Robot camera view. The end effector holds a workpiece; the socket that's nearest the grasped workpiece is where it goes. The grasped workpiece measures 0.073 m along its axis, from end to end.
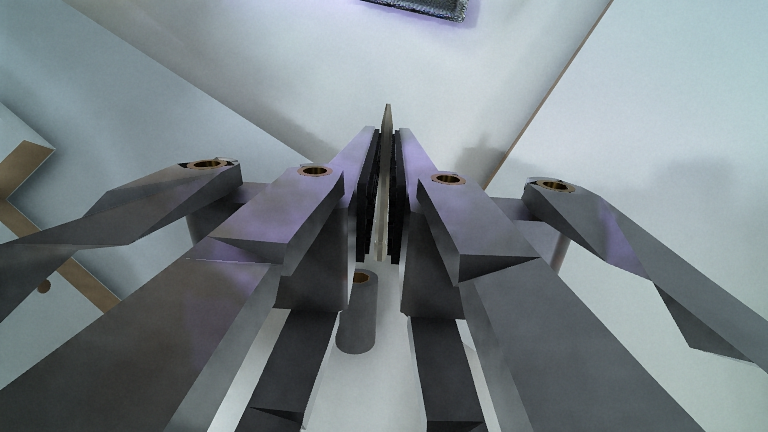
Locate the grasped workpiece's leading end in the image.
(379, 258)

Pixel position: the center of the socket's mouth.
(357, 277)

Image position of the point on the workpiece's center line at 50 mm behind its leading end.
(385, 158)

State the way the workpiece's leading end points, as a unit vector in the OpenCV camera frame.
[-0.06, 0.95, 0.32]

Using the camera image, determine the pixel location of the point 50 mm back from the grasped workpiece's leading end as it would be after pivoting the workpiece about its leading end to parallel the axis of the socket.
(384, 157)

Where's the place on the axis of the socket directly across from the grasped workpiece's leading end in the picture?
(358, 256)

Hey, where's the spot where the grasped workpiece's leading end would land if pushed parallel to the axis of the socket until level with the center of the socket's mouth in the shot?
(378, 280)

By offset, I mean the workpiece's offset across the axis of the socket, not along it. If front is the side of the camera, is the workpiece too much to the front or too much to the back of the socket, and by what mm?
Too much to the front, 2 mm.

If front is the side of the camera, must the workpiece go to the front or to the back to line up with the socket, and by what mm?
To the back, 2 mm.

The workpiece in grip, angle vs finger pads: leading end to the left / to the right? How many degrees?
0°

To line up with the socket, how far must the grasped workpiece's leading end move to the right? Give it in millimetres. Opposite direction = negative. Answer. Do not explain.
-11

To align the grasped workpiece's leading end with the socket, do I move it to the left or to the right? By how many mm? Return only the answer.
Left, 11 mm

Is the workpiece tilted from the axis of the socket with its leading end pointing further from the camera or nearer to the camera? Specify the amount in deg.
Further, 4°

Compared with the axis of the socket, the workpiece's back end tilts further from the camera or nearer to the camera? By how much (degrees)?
Nearer, 4°
